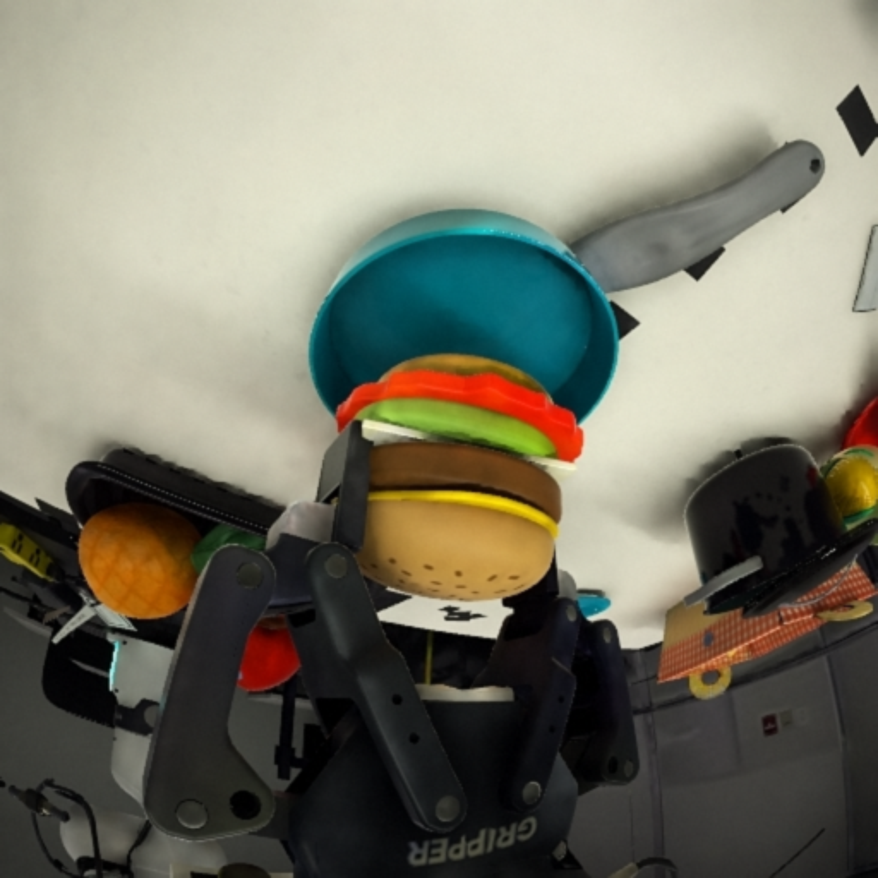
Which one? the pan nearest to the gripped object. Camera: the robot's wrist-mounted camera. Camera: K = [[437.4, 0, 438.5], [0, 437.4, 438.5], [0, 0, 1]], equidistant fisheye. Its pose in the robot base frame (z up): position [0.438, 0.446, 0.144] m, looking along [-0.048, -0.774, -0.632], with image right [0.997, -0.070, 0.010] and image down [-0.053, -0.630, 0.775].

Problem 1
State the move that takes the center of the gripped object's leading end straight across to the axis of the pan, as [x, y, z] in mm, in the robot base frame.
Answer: [1.3, -0.1, 0.0]
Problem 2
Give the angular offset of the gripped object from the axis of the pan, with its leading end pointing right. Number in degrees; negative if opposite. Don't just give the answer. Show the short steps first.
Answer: Leading end at [464, 403]
50 mm back along its center line: [446, 549]
If it were straight, that would be at [472, 536]
The difference has a component of 28.5 px left
At about 3.5 px/mm, that's 28.5 / 3.5 = 8.1 mm
Its back end leans asin(8.1 / 50) = 9° that way, so its leading end points right
Answer: 9
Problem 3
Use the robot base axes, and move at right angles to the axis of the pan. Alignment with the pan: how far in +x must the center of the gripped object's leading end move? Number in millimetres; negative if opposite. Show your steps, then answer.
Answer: Move right ≈ 1.3 mm, along [1.00, 0.03, 0.00]
Move away from the camera ≈ 0.1 mm, along [0.03, -1.00, 0.00]
x: 1.3 × 1.0 + 0.1 × 0.03 = 1.3 mm
Answer: 1.3
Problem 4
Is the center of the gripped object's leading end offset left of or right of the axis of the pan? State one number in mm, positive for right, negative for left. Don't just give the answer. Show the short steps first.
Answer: Leading end at [464, 403], pan at [465, 375]
Gap along the axis ≈ 14.5 mm
Pushed straight in, it lands at [462, 375]
Its miss has a component of 3.5 px left
Scale that way ≈ 2.74 px/mm
Offset = 3.5 / 2.74 = 1.3 mm
Answer: -1.3
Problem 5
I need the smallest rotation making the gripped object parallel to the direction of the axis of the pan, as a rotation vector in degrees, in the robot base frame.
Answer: [-13, 9, 0]
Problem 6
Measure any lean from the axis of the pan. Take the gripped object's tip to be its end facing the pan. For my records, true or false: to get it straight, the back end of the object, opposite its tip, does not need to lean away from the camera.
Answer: True
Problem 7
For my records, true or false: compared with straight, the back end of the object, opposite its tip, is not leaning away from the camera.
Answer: False
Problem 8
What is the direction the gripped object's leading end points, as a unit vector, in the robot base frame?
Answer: [0.16, 0.23, -0.96]
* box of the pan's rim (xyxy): [314, 235, 614, 464]
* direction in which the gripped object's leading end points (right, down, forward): [0.13, -0.90, 0.42]
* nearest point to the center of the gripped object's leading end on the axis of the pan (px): [468, 403]
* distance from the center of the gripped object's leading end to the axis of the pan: 1.3 mm
